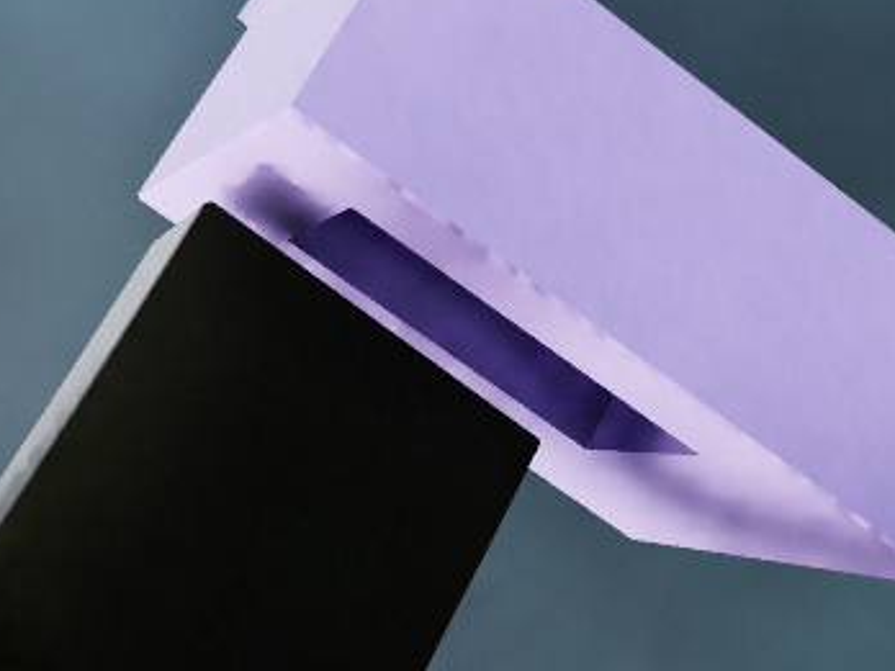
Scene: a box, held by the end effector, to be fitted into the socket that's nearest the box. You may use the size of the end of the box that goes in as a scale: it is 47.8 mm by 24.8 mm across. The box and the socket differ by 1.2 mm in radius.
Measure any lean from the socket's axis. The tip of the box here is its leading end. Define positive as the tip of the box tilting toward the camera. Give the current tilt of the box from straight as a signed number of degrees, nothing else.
-3.6

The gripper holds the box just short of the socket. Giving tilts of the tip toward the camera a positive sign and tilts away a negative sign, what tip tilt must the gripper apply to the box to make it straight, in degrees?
+3.6°

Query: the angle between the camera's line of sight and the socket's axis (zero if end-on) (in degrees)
75.0°

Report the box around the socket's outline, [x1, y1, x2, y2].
[276, 207, 700, 455]

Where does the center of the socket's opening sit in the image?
(479, 339)

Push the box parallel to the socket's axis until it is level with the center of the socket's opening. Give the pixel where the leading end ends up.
(373, 274)

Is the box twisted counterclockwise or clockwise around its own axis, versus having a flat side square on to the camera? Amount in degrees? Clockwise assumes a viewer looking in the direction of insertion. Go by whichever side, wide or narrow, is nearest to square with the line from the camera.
clockwise, 16.6°

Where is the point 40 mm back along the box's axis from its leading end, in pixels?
(156, 635)

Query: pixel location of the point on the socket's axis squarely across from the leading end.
(446, 398)

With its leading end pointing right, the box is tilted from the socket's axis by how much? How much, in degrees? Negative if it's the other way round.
-0.1

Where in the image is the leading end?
(338, 331)
